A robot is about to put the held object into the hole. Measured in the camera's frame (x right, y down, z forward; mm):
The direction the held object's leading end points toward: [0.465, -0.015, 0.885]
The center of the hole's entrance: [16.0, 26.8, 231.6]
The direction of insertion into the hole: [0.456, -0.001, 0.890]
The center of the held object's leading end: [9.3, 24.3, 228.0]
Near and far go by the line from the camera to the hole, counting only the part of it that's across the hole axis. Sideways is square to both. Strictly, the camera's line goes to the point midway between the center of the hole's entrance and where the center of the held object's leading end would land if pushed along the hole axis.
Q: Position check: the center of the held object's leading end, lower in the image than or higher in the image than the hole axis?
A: Higher
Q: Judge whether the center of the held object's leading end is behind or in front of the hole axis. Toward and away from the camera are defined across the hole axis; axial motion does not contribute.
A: Behind
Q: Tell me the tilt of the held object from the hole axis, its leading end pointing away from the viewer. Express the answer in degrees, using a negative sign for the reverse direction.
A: -0.8
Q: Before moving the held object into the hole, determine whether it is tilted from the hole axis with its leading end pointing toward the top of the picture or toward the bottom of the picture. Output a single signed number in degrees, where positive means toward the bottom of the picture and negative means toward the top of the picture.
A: -0.6
